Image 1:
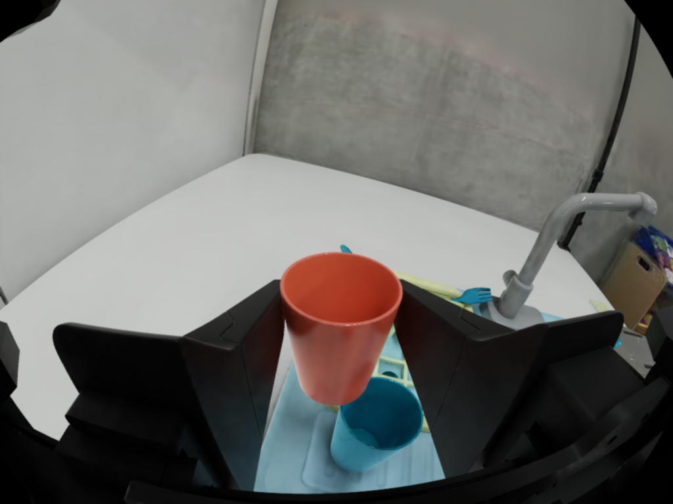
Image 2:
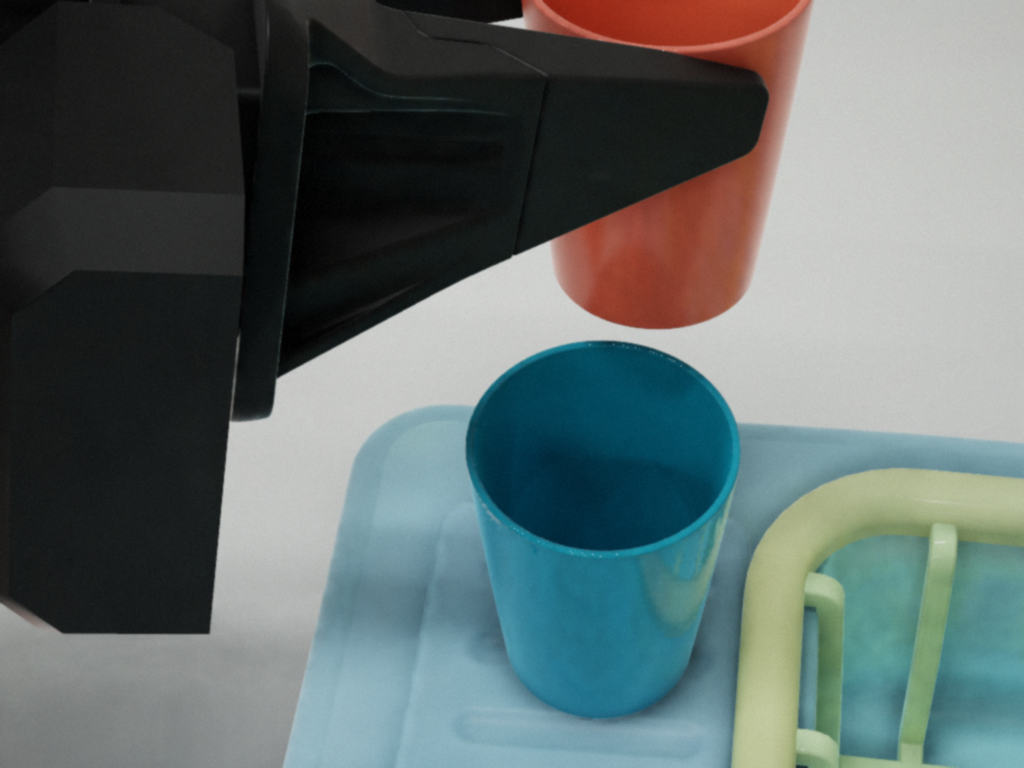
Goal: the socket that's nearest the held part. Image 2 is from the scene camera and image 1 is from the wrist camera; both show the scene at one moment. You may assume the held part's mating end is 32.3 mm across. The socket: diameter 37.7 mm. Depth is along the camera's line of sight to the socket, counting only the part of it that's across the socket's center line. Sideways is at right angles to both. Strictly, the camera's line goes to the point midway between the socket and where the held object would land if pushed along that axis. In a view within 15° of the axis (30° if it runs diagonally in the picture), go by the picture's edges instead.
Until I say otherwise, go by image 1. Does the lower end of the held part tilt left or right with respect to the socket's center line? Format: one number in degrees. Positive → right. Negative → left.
8
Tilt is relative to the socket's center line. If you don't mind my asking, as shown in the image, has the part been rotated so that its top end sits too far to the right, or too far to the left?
Its top end sits 8° too far to the left.
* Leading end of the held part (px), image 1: (333, 377)
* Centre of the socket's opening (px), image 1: (383, 411)
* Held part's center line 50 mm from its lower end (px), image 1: (341, 289)
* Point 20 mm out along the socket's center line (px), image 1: (398, 389)
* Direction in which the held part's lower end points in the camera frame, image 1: [-0.06, 0.86, 0.50]
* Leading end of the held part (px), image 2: (653, 265)
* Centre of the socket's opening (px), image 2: (603, 444)
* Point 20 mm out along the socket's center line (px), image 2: (604, 356)
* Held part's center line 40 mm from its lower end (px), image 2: (664, 45)
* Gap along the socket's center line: 10.1 mm
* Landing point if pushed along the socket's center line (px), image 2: (651, 309)
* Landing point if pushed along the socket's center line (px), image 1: (329, 389)
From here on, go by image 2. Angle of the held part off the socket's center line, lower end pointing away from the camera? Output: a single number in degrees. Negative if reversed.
-8
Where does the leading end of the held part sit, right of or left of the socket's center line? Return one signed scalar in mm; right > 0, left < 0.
6.8
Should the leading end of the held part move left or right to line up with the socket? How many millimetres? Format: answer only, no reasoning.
Left, 6.8 mm
